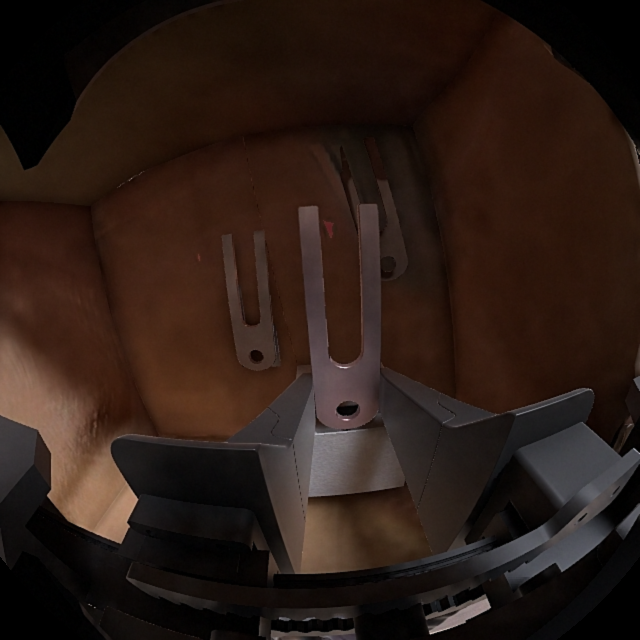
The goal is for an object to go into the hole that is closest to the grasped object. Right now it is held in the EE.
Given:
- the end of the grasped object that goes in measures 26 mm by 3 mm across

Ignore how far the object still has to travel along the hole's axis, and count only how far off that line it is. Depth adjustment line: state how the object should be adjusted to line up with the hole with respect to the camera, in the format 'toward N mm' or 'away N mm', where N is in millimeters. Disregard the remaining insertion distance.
away 13.4 mm
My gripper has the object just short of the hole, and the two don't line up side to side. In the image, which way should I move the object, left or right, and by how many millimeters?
Left, 1.9 mm
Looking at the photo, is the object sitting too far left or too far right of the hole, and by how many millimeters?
Too far right, 1.9 mm
